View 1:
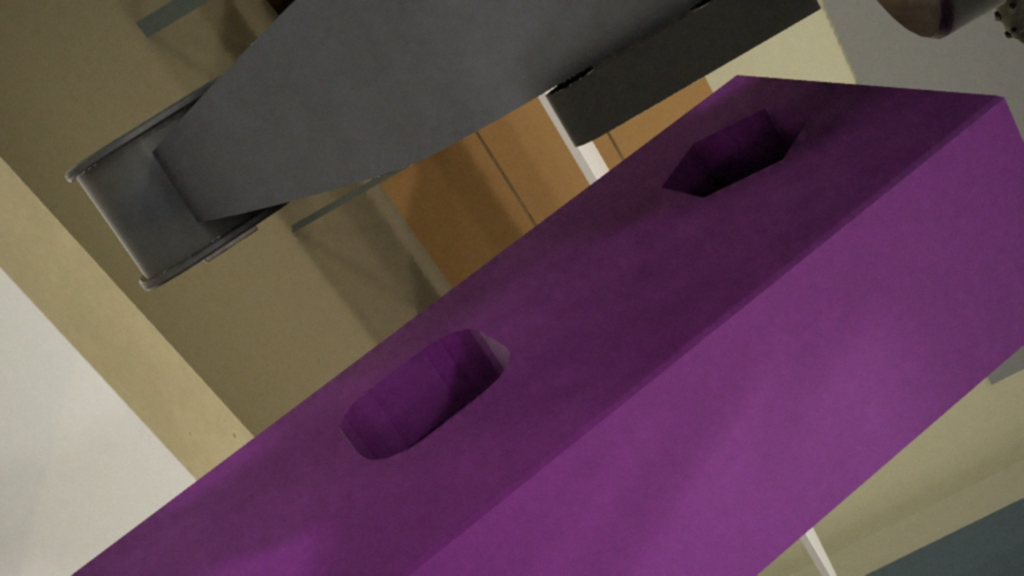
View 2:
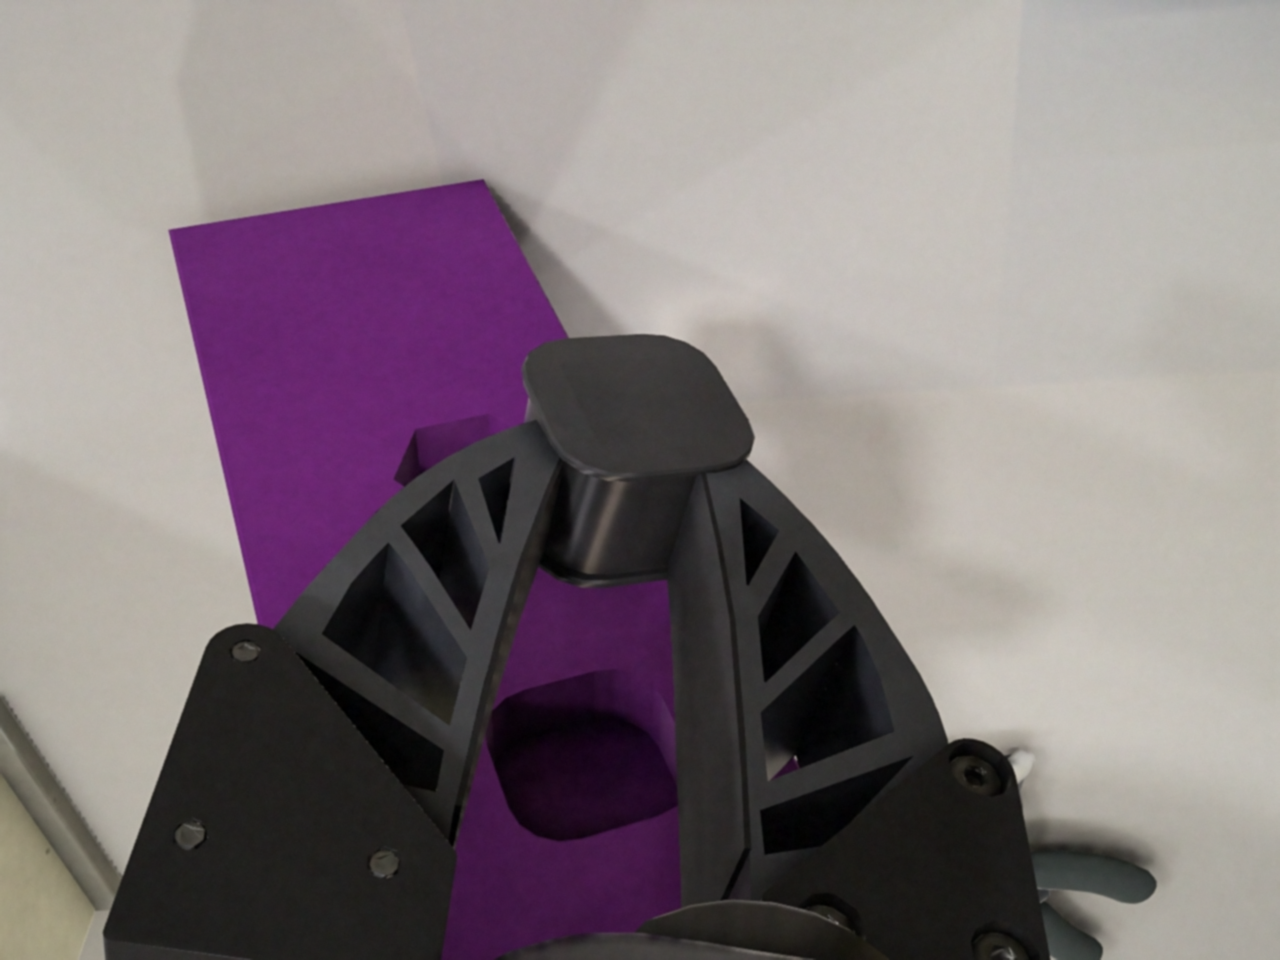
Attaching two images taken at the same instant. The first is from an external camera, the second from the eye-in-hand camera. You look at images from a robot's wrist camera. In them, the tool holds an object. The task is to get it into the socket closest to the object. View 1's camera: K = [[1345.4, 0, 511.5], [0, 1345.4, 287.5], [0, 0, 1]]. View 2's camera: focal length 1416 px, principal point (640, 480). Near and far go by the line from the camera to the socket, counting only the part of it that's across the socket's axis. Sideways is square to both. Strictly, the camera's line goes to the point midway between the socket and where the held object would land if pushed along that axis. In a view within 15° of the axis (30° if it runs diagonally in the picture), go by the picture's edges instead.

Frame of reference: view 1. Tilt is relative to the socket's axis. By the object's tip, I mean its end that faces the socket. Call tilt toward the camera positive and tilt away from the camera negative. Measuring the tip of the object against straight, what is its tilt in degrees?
+10°
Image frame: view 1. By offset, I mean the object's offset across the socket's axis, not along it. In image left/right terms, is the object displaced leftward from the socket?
Yes
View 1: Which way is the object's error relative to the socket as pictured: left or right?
Left
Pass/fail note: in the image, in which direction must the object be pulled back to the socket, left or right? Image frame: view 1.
Right
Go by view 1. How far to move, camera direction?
5.2 mm toward the camera.
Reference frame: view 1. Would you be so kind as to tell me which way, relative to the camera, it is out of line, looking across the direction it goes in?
Away from the camera
